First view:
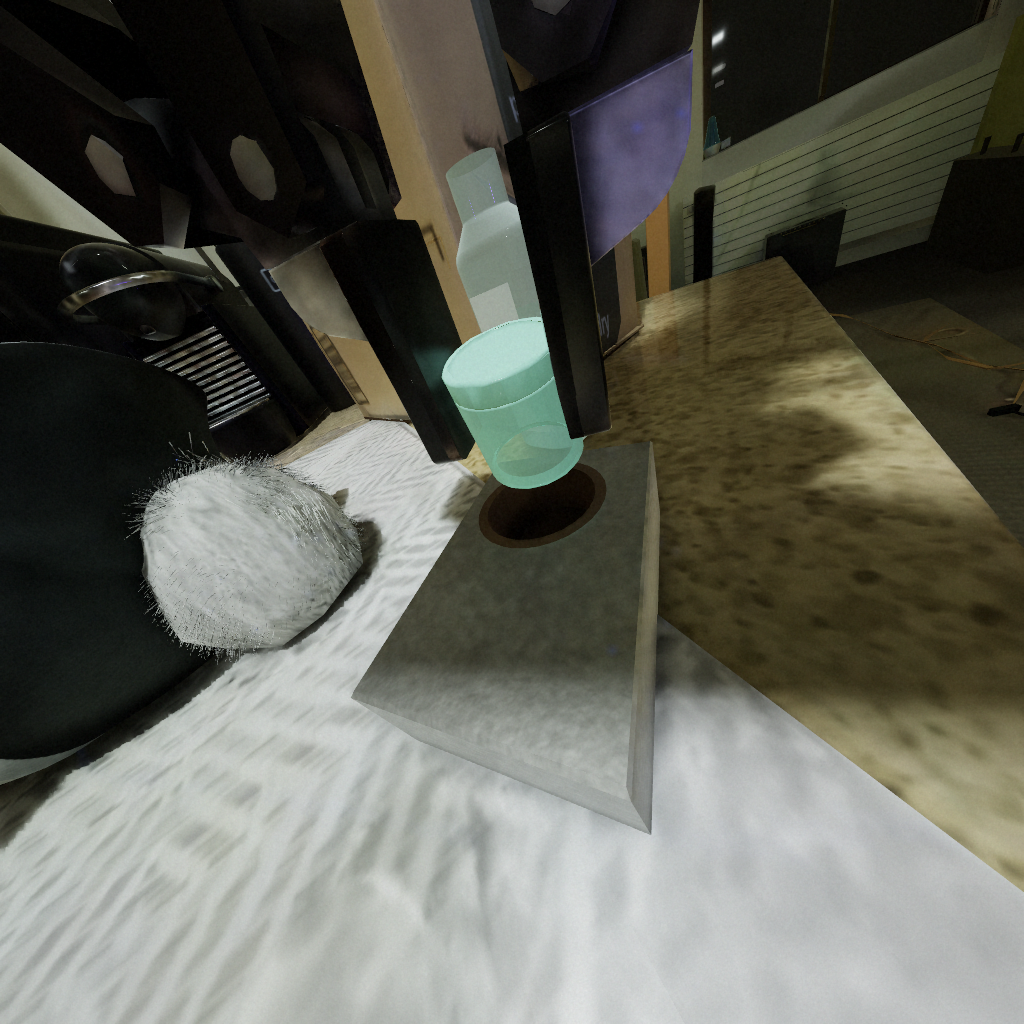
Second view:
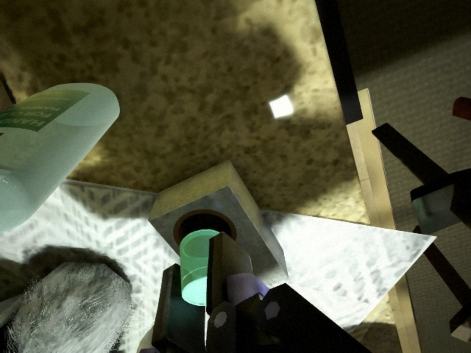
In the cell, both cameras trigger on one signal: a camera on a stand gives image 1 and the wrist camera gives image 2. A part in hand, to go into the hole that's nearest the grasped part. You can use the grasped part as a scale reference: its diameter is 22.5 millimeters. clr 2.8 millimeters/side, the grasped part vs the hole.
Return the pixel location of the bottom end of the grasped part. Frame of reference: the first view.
[535, 453]
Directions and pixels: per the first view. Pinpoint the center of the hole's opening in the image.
[538, 499]
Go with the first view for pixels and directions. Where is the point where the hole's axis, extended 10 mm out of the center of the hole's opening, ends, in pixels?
[526, 467]
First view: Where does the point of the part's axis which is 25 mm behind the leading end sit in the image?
[498, 351]
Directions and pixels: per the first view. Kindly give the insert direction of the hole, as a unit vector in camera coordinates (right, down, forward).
[0.35, 0.74, 0.57]
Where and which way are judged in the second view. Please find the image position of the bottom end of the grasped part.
[203, 244]
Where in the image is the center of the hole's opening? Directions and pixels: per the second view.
[205, 234]
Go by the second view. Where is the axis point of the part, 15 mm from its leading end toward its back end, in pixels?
[206, 270]
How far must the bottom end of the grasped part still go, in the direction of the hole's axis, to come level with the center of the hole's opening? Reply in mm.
11.3 mm
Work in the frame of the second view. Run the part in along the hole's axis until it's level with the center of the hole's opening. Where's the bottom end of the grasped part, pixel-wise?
[204, 229]
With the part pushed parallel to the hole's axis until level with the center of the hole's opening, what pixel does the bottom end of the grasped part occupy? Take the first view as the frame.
[549, 490]
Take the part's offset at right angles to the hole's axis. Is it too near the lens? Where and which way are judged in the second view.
Yes
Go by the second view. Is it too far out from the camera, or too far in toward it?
Too far in toward the camera, 3.8 mm.
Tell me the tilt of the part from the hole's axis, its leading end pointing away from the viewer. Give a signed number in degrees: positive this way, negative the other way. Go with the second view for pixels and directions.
-6
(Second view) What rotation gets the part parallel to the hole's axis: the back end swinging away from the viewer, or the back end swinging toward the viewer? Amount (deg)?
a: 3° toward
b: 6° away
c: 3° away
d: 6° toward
d
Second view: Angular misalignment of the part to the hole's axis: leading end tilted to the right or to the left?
left
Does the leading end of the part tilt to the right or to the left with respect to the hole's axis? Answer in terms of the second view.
left
